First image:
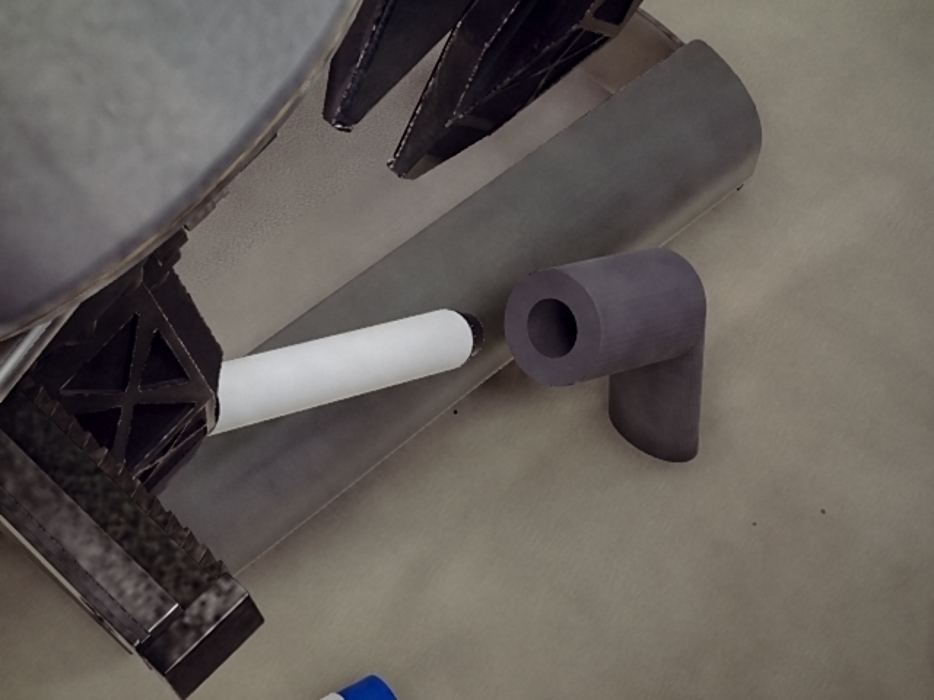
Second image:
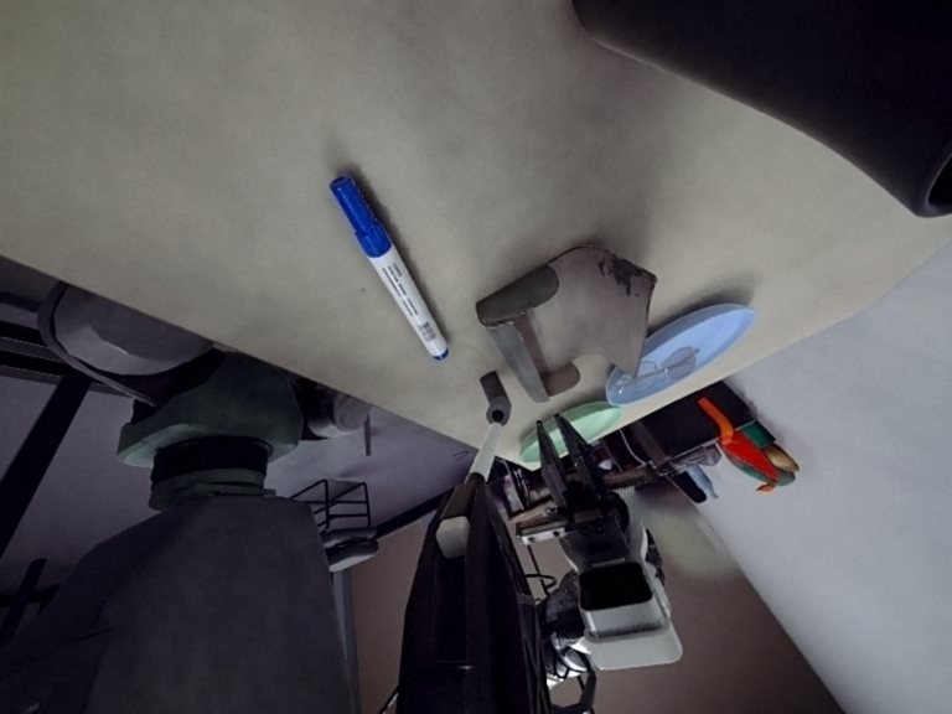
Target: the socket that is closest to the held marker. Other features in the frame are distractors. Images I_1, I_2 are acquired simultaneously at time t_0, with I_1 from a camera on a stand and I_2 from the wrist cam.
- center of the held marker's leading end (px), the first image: [465, 334]
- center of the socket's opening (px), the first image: [552, 328]
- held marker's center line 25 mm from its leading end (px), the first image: [378, 356]
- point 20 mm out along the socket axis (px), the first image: [479, 345]
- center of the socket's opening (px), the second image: [497, 415]
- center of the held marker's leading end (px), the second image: [497, 425]
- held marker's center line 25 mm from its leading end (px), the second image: [491, 440]
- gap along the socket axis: 23 mm
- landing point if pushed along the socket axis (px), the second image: [500, 417]
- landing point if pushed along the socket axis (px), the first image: [550, 314]
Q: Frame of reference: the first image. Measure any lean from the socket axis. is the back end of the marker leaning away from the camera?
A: no
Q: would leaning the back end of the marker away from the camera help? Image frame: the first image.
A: yes
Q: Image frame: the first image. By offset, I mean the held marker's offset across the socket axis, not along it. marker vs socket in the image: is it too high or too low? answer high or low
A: high
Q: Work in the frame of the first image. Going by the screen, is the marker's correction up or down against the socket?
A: The correction is down on the screen.
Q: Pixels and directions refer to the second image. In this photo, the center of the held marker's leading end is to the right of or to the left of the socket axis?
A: right
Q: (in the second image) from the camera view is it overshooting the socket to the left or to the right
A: to the right
